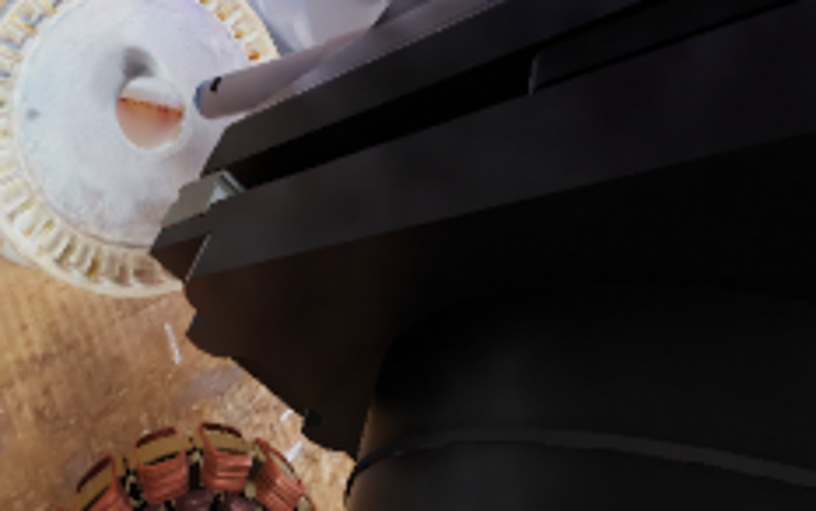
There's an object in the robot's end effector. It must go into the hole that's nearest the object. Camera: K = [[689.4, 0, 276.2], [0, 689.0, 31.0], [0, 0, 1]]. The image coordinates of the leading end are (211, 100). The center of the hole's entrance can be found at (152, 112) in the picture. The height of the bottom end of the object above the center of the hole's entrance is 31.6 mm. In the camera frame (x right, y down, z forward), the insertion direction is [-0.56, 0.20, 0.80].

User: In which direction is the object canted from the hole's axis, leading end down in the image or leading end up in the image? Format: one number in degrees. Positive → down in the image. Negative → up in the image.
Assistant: 0.7

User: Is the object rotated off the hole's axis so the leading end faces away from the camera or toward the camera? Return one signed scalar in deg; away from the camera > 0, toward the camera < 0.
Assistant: 0.0

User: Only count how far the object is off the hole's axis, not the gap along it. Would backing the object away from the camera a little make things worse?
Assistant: Yes

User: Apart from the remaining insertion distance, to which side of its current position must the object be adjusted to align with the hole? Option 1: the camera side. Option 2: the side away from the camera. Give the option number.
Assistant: 1
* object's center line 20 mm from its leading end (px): (242, 91)
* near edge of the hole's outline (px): (117, 120)
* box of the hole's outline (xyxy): [116, 75, 185, 150]
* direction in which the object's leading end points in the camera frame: [-0.56, 0.21, 0.80]
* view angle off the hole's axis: 24.9 degrees
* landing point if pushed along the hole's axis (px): (170, 109)
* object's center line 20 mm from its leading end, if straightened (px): (243, 92)
